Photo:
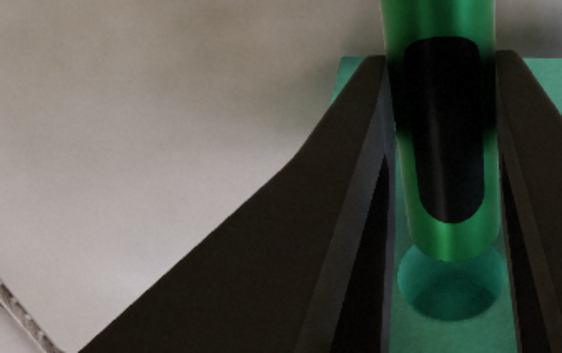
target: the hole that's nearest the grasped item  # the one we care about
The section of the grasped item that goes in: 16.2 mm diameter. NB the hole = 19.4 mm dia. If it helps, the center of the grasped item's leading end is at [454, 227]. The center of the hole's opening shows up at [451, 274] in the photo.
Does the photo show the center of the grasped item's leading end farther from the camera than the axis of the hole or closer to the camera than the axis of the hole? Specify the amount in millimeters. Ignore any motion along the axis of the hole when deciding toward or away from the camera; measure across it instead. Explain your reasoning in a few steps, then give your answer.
Leading end at [454, 227], hole at [451, 274]
Gap along the axis ≈ 8.9 mm
Pushed straight in, it lands at [456, 257]
Its miss has a component of 16.7 px farther from the camera
Scale that way ≈ 4.59 px/mm
Offset = 16.7 / 4.59 = 3.6 mm
Final answer: 3.6 mm farther
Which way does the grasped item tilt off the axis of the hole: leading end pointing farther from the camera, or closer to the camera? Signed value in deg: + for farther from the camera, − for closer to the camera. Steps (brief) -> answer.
If it were straight, the grasped item would be seen about 38° from end-on
It's seen about 38° from end-on
Its tail end leans 38 - 38 = 0°
Final answer: 0
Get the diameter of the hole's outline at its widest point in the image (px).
107
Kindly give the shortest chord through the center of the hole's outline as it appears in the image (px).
90
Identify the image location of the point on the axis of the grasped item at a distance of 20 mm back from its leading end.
[448, 149]
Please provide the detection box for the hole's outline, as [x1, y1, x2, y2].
[397, 230, 505, 321]
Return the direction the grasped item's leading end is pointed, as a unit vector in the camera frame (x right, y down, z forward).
[0.05, 0.73, 0.68]
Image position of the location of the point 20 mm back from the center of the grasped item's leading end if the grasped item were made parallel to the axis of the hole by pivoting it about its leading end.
[449, 149]
